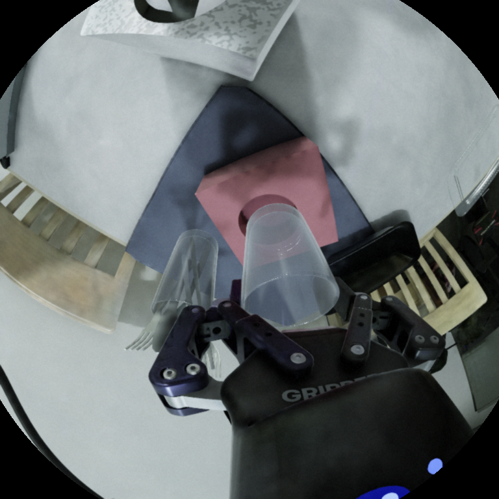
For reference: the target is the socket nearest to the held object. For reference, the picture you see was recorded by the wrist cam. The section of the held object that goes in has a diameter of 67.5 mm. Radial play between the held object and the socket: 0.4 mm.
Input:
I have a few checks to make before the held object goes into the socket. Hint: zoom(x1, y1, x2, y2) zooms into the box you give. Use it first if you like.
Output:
zoom(210, 150, 400, 340)
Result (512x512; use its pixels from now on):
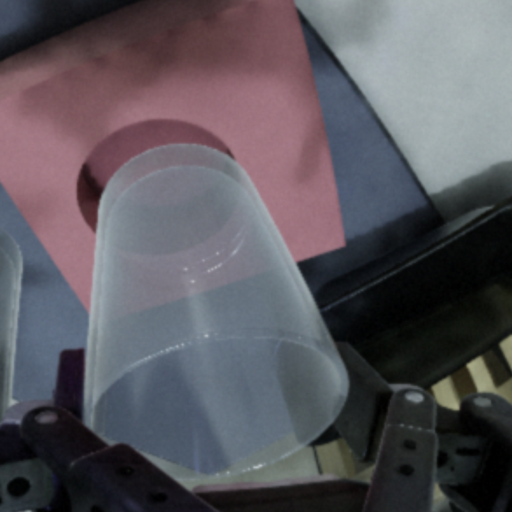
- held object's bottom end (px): [177, 210]
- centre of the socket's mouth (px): [159, 192]
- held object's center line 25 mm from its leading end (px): [186, 250]
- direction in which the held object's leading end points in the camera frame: [-0.02, -0.67, 0.74]
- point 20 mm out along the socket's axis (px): [163, 222]
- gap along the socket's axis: 8.7 mm
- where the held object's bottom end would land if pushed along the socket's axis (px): [175, 198]
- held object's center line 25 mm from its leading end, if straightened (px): [185, 251]
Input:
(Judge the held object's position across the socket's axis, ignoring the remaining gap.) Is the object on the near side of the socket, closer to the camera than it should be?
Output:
No
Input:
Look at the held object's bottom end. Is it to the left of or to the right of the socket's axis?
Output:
right
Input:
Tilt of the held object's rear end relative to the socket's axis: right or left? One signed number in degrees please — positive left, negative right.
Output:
-1
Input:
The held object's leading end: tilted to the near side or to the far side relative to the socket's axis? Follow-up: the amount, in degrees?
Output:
0 degrees
